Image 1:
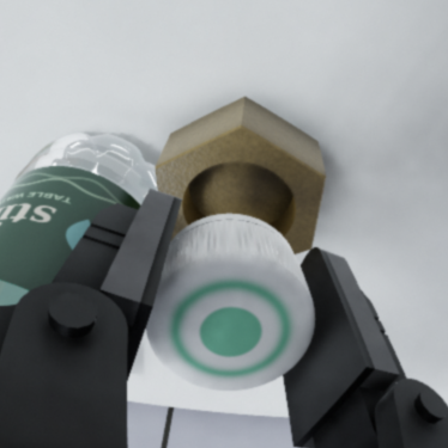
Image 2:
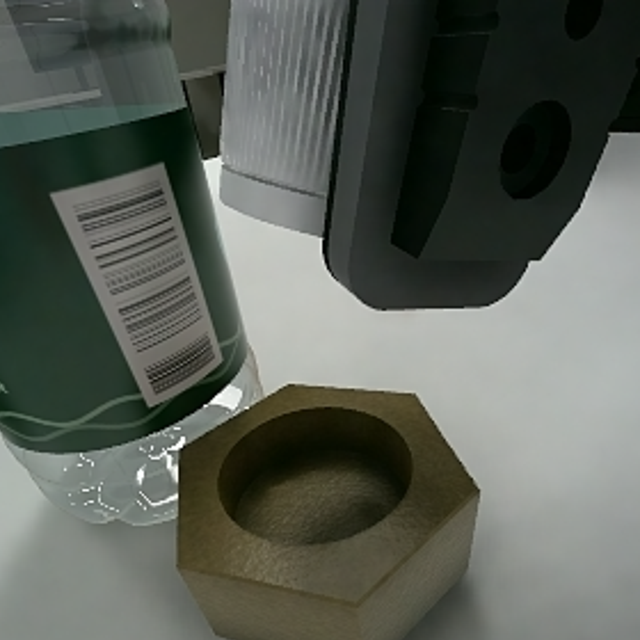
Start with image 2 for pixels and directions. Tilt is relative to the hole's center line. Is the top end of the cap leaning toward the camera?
No
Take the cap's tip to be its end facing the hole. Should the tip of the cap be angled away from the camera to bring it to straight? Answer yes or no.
yes
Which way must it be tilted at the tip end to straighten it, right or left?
right
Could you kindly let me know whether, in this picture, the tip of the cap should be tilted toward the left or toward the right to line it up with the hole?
The tip should be tilted toward the right.
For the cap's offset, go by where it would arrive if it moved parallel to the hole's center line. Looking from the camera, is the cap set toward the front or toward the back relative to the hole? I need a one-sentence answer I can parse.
It is set toward the back.
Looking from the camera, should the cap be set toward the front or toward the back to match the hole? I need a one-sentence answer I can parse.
It should be set toward the front.
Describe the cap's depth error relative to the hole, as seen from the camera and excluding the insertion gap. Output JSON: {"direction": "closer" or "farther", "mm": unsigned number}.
{"direction": "farther", "mm": 6}
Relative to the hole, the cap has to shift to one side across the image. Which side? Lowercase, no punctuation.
left
